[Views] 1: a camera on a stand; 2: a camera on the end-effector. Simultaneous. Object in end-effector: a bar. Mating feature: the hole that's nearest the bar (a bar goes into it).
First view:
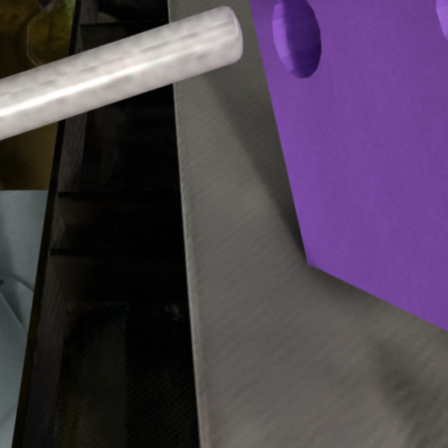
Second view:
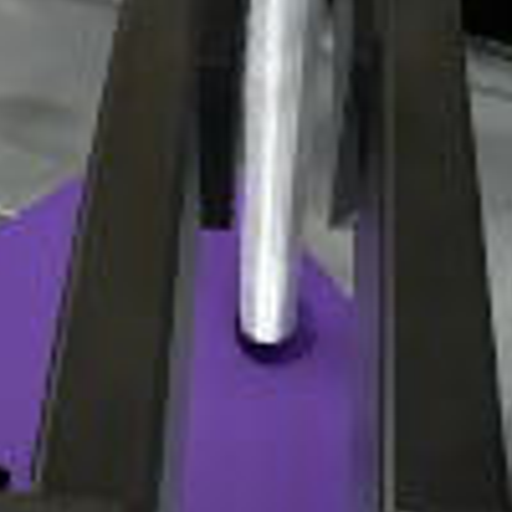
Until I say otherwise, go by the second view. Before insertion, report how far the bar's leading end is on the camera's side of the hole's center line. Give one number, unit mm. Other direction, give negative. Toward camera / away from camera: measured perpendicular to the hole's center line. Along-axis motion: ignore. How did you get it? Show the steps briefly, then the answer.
The second view: leading end at [267, 322], hole at [275, 327]
The first view: leading end at [235, 32], hole at [295, 36]
Let g be the gap along the axis, d the offset away from the second view's camera, and s the offset to the right in the second view
s ≈ -1.2 mm
In the second view it looks 1.0 mm out along the axis: 0.44 g + 0.9 d = 1.0
In the first view it looks 8.7 mm out along the axis: 0.86 g + 0.25 d + 0.45 s = 8.7
Solving: g = 12.1 mm, d = -4.8 mm
=> +4.8
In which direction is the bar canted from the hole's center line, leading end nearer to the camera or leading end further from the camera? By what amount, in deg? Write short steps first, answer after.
Leading end at [267, 322]
50 mm back along its center line: [281, 138]
If it were straight, that would be at [232, 161]
The difference has a component of 15.1 px further from the camera
At about 6.12 px/mm, that's 15.1 / 6.12 = 2.5 mm
Its rear end leans asin(2.5 / 50) = 3° that way, so its leading end points nearer to the camera
=> 3 deg nearer
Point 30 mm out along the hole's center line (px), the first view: [138, 91]
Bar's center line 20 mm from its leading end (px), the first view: [119, 69]
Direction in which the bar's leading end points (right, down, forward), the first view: [0.95, -0.31, 0.02]
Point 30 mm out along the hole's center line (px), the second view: [258, 244]
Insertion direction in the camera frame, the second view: [0.04, 0.66, 0.75]
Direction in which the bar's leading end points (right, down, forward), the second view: [-0.09, 0.71, 0.70]
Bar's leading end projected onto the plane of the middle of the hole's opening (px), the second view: [274, 353]
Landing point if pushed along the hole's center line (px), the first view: [300, 10]
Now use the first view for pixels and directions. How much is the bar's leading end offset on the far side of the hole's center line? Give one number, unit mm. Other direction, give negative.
-3.4
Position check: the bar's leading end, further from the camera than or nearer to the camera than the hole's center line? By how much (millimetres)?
3.4 mm nearer
